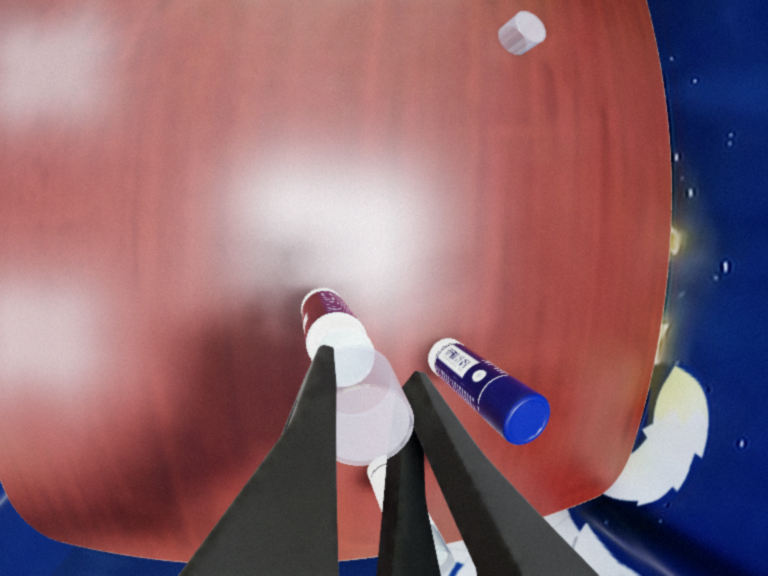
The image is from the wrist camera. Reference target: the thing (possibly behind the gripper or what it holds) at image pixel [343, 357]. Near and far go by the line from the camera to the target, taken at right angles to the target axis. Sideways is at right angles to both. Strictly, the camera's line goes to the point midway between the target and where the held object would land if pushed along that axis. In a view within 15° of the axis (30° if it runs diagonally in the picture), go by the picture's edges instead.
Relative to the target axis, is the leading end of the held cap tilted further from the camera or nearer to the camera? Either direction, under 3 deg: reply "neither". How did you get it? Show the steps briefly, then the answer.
If it were straight, the held cap would be seen about 24° from end-on
It's seen about 29° from end-on
Its tail end leans 29 - 24 = 5° further from the camera, so its leading end points nearer to the camera
=> nearer

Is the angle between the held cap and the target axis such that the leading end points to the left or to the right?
right

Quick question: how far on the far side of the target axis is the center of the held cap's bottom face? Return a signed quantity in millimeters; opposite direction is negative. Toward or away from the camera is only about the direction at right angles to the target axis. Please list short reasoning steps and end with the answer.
Leading end at (353, 382), target at (343, 357)
Gap along the axis ≈ 19.0 mm
Pushed straight on, it lands at (344, 362)
Its miss has a component of 4.3 px further from the camera
Scale that way ≈ 2.67 px/mm
Offset = 4.3 / 2.67 = 1.6 mm
=> +1.6

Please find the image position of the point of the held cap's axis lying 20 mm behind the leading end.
(362, 418)

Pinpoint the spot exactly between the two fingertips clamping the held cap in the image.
(366, 371)

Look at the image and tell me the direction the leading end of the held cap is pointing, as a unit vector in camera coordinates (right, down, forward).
[-0.19, -0.25, 0.95]

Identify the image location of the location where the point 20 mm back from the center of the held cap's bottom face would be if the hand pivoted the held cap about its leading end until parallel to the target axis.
(366, 411)

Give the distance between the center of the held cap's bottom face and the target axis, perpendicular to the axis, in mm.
1.7 mm
